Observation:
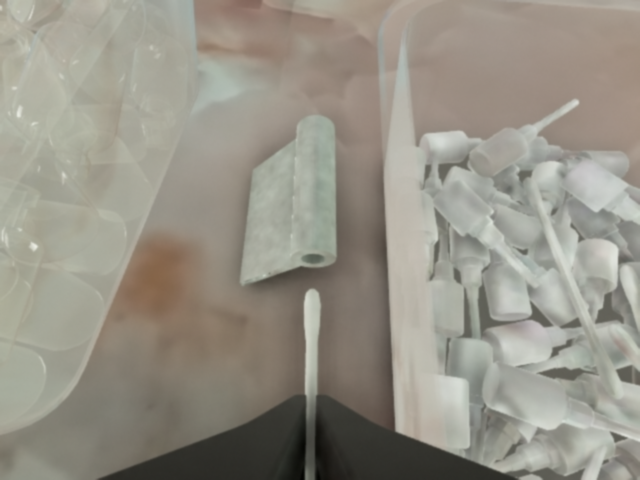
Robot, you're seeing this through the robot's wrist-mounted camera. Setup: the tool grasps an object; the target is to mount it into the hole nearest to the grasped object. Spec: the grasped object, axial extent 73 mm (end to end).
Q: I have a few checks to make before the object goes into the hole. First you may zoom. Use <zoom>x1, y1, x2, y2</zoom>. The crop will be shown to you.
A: <zoom>230, 200, 440, 410</zoom>
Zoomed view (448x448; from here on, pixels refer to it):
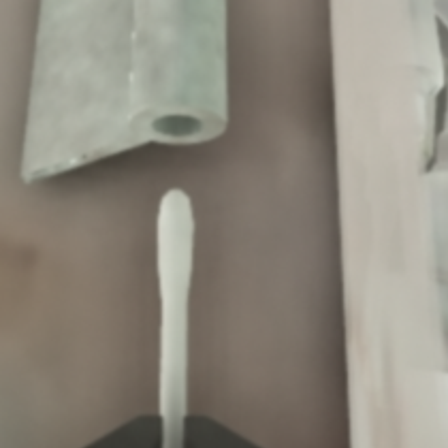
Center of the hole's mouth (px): [177, 125]
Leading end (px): [175, 190]
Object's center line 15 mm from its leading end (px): [174, 320]
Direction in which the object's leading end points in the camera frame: [0.00, -0.95, 0.32]
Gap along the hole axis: 9.9 mm
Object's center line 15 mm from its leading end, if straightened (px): [173, 319]
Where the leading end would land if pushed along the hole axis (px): [177, 115]

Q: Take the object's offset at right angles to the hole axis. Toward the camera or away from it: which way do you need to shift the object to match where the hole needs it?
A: Away

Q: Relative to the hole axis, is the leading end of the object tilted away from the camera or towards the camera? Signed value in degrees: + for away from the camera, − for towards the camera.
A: -7.7

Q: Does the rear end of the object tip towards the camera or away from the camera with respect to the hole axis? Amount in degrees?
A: 7.7° away
